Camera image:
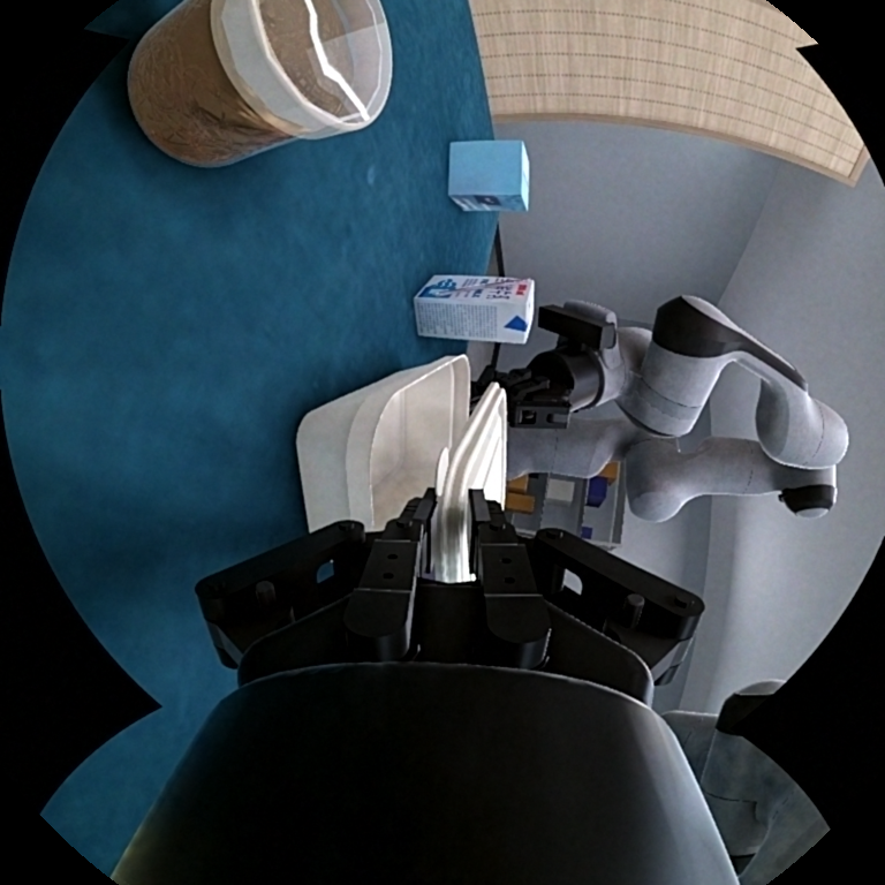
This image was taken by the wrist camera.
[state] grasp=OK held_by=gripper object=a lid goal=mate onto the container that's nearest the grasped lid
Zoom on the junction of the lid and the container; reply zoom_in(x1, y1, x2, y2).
zoom_in(210, 320, 700, 810)
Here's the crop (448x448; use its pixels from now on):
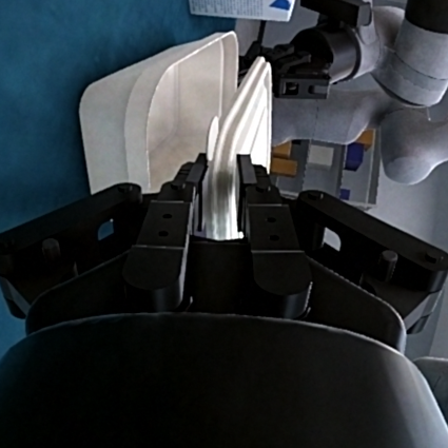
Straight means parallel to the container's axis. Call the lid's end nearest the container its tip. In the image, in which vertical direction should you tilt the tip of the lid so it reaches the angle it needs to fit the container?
Up
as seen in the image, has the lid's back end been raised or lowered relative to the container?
it's been raised.
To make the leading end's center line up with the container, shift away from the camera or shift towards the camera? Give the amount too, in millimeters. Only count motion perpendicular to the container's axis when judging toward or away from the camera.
Can't tell exactly from this view: probably between 2.0 mm away and 14.0 mm away. I'd look again from closer, or from another side.
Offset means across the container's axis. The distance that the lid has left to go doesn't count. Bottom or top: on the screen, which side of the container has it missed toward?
bottom
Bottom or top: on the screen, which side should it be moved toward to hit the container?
top
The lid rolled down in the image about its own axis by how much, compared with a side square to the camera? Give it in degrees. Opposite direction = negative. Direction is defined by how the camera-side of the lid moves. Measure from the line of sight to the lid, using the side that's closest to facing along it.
30.7
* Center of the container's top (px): (205, 130)
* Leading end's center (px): (244, 167)
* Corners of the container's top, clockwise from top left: (142, 80), (239, 26), (232, 150), (157, 280)
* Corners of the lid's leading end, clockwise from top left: (262, 45), (261, 179), (214, 335), (199, 133)
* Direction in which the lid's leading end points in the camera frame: [-0.96, -0.06, 0.26]
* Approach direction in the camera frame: [-0.95, -0.14, 0.27]
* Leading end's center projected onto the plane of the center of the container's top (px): (197, 158)
